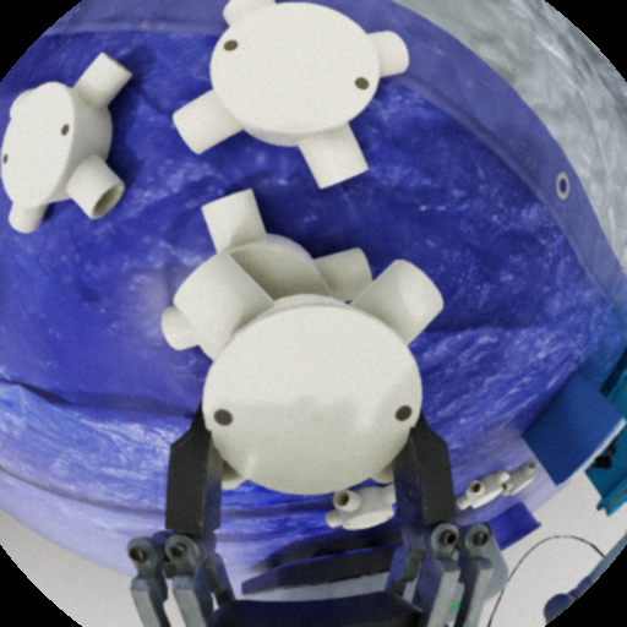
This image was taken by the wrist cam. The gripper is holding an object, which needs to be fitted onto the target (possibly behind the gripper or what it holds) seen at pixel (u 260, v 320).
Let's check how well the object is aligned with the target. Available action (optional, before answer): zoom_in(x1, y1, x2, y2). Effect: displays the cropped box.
zoom_in(150, 170, 520, 540)
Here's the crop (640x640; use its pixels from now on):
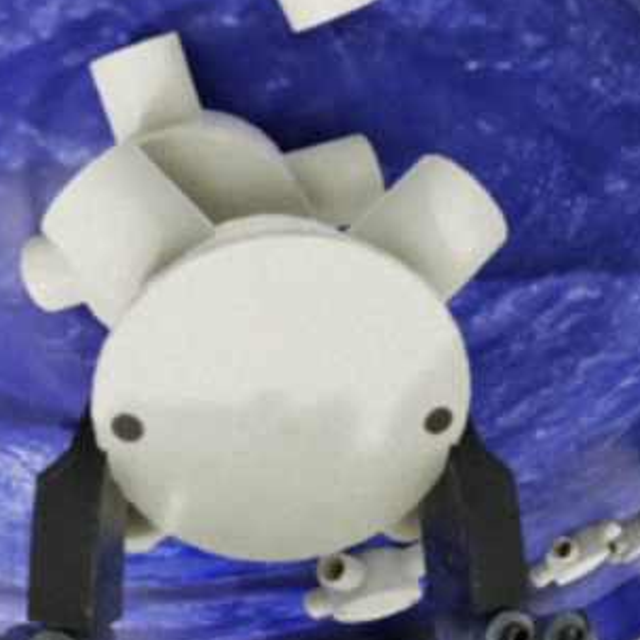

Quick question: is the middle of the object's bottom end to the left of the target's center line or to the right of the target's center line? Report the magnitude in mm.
right, 19 mm

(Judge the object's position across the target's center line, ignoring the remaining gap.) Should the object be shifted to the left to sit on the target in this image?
Yes

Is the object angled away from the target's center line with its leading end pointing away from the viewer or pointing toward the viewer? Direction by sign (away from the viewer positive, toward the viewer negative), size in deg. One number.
18

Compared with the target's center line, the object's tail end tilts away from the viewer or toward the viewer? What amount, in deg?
toward, 18°

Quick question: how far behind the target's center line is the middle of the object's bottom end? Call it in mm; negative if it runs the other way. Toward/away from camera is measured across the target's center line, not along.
15

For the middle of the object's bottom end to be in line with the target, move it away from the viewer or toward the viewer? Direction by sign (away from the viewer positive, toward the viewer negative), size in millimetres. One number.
-15

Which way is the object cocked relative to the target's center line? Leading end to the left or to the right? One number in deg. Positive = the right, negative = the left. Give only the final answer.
1

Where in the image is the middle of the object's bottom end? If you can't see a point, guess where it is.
x=271, y=351

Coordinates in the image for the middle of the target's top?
x=190, y=260

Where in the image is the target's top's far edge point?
x=199, y=361

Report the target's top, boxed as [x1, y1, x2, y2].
[65, 130, 319, 360]

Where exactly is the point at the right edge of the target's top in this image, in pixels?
x=320, y=256

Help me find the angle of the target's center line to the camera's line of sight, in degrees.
28°

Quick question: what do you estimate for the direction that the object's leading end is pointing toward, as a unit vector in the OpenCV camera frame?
[-0.10, -0.16, 0.98]

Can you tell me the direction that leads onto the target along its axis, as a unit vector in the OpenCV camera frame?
[-0.12, -0.45, 0.89]

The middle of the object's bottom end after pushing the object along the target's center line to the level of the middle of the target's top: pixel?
x=264, y=306

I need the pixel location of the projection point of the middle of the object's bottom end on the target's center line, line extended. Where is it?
x=186, y=302

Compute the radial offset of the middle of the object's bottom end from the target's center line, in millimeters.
24 mm
